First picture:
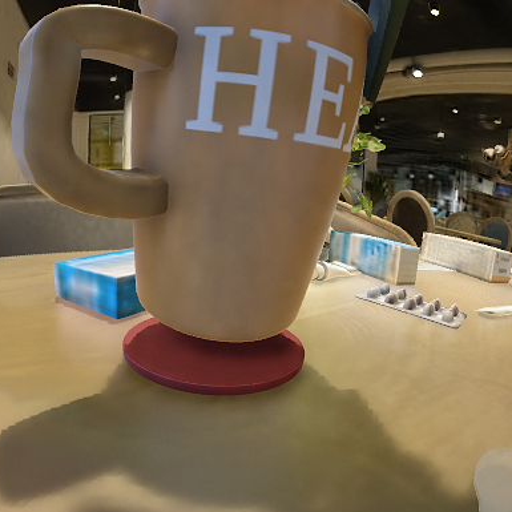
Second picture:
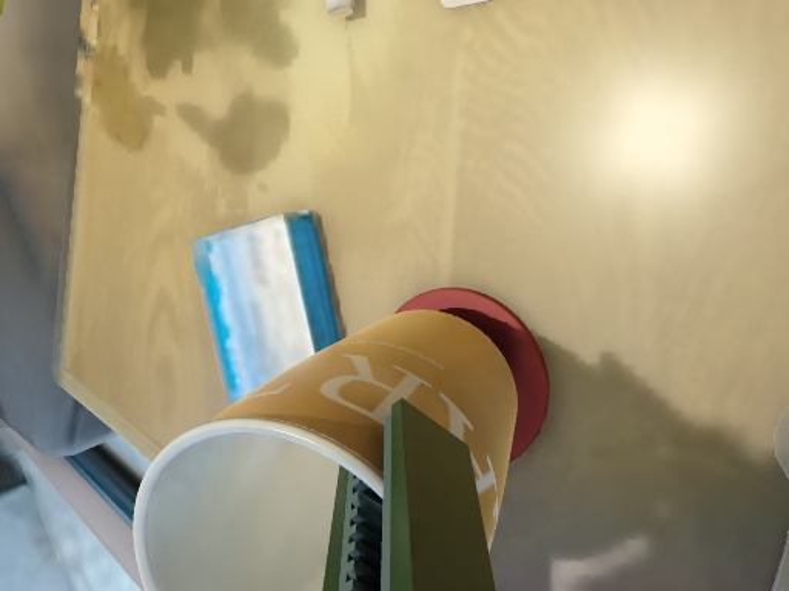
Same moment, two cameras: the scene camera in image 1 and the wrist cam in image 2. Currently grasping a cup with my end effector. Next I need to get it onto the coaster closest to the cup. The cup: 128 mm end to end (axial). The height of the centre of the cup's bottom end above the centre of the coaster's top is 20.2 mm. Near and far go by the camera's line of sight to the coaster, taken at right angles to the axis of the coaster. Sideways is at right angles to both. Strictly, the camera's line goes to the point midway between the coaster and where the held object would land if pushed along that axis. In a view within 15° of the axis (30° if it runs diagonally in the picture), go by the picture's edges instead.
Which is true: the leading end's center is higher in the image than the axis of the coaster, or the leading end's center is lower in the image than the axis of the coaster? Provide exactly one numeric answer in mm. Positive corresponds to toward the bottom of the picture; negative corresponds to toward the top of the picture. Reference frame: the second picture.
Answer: -1.7
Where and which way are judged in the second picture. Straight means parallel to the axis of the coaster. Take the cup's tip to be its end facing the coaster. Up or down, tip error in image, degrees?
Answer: Up 10°
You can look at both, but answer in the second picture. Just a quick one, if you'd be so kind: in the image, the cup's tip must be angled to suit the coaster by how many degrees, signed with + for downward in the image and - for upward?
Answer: +10°
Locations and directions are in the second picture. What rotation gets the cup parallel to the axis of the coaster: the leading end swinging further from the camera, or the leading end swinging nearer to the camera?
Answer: nearer
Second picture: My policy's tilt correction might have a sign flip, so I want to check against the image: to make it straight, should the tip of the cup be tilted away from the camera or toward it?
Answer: The tip should be tilted toward the camera.
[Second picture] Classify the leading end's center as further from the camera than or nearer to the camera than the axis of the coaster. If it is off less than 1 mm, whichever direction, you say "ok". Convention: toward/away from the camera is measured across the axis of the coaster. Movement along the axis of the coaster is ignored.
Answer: ok
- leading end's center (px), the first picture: [217, 297]
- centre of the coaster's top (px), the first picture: [214, 338]
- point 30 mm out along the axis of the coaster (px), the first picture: [218, 278]
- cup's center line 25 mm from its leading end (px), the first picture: [225, 247]
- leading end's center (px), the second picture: [431, 391]
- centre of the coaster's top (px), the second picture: [454, 381]
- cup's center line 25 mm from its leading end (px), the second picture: [413, 415]
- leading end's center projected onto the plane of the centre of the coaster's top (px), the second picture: [452, 378]
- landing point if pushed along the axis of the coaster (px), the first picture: [215, 337]
